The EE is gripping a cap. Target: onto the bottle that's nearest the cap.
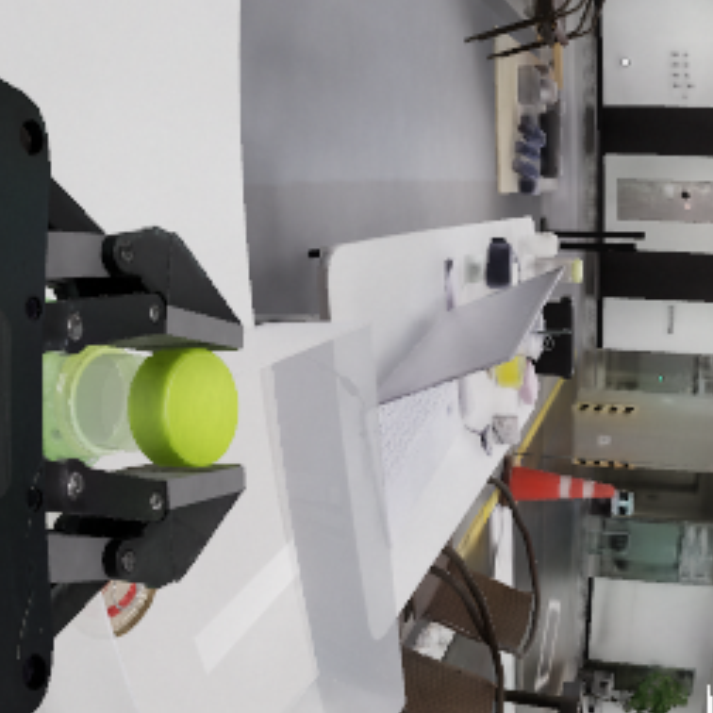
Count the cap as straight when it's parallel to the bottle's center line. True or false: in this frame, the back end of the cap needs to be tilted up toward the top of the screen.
False
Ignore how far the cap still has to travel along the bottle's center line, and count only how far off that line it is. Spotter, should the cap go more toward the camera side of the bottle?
Yes
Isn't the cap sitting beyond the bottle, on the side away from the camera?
Yes
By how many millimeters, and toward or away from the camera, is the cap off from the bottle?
1.9 mm away from the camera.
